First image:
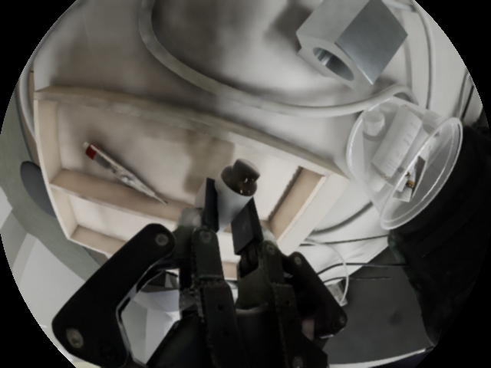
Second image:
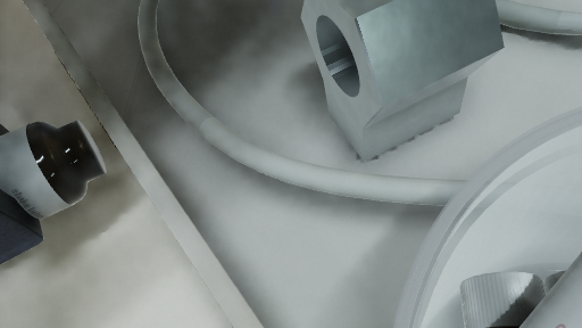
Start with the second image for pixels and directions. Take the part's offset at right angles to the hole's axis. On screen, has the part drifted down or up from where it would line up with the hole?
Up
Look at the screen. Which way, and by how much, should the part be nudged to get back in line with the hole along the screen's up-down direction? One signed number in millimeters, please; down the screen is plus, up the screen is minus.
+6.1 mm
